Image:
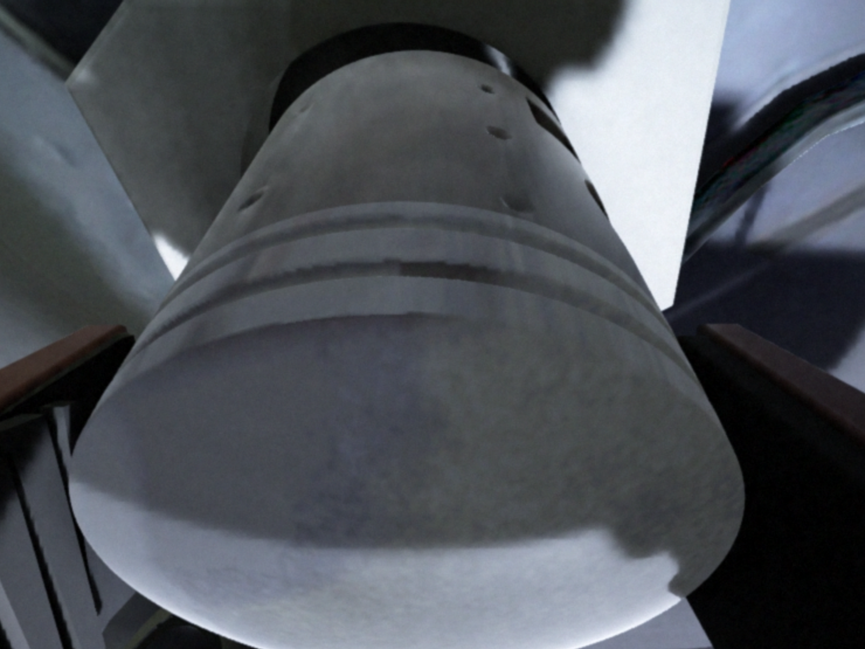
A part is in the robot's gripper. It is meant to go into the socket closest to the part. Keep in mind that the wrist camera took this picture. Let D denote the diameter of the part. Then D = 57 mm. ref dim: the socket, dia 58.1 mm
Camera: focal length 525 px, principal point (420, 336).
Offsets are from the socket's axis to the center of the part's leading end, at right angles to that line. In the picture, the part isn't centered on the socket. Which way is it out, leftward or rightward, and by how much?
Rightward, 2.6 mm
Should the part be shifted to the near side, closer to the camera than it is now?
Yes
